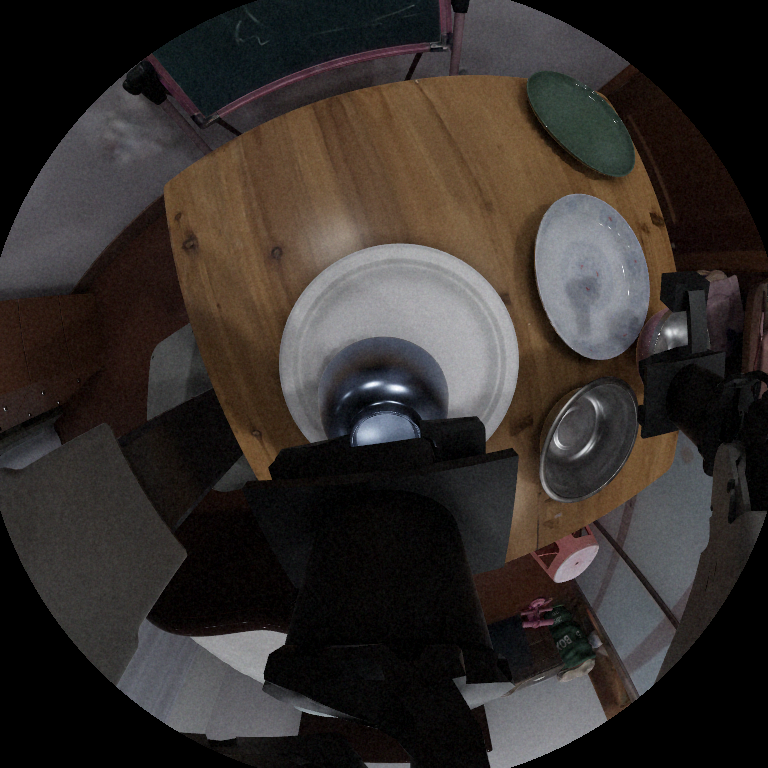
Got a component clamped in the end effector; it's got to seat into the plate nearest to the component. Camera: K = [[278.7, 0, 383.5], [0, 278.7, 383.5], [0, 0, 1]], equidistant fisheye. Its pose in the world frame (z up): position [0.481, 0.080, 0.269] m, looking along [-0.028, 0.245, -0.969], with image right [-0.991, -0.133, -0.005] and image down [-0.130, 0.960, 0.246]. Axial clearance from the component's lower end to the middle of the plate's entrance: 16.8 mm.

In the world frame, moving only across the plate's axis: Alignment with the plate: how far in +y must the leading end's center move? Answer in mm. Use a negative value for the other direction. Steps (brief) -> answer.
Move right ≈ 17.3 mm, along [-0.99, -0.13, 0.00]
Move down in the image ≈ -21.0 mm, along [-0.13, 0.99, 0.00]
y: 17.3 × -0.13 + -21.0 × 0.99 = -23.0 mm
Answer: -23.0
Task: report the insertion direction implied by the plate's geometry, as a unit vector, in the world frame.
[0.00, 0.00, -1.00]
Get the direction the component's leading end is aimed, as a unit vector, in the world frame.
[0.06, -0.20, -0.98]
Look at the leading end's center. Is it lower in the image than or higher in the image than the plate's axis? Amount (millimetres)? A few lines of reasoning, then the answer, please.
Leading end at (383, 398), plate at (402, 371)
Gap along the axis ≈ 16.8 mm
Pushed straight in, it lands at (383, 393)
Its miss has a component of 22.2 px down in the image
Scale that way ≈ 1.06 px/mm
Offset = 22.2 / 1.06 = 20.9 mm
Answer: 20.9 mm lower
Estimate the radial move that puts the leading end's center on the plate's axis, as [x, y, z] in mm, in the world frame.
[-14.4, -23.1, 0.0]
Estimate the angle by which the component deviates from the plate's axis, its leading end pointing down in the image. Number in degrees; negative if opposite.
-12
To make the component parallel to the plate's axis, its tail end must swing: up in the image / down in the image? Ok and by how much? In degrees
12° up
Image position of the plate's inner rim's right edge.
(507, 372)
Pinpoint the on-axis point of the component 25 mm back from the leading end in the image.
(384, 414)
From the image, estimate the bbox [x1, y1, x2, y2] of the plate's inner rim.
[292, 259, 505, 468]
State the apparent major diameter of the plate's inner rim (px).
213
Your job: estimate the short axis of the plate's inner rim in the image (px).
209
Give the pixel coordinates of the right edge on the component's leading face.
(447, 397)
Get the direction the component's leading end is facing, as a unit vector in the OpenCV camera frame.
[-0.03, -0.44, 0.90]
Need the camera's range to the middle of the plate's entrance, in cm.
25.4 cm
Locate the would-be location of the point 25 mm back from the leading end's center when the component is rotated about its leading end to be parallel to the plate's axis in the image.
(383, 408)
